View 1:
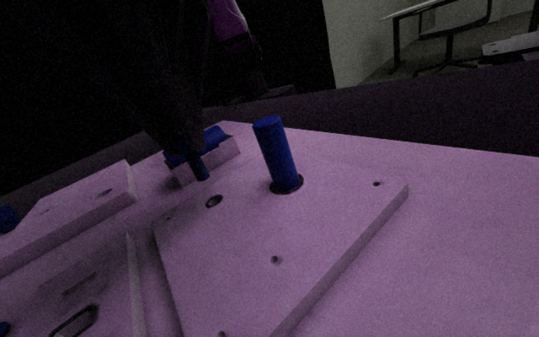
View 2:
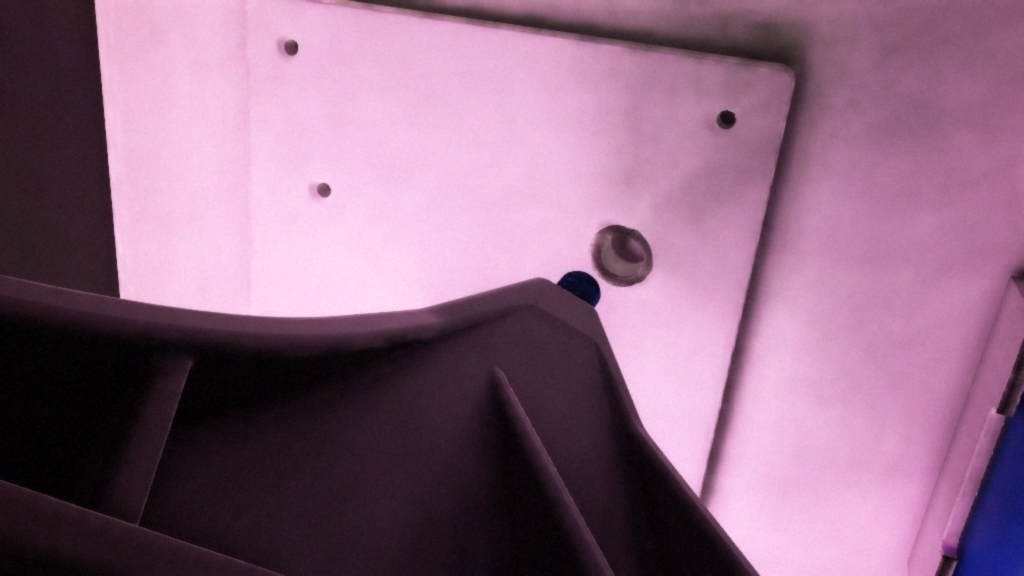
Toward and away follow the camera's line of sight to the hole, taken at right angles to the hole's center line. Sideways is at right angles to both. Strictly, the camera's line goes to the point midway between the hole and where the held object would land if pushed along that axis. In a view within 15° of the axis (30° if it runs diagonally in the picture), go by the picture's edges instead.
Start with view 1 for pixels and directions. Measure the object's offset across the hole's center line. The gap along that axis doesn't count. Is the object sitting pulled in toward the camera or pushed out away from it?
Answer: Pulled in toward the camera, 3 mm.
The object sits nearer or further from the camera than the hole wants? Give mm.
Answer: Nearer, 3 mm.
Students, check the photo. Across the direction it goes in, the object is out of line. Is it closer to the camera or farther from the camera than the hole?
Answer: Closer
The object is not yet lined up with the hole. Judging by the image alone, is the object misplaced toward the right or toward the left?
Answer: Toward the right
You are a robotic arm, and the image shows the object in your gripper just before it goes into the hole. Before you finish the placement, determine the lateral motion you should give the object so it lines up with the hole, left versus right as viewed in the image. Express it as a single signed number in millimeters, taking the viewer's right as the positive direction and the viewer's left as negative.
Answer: -1 mm
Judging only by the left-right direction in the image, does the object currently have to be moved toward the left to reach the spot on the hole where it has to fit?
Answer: Yes
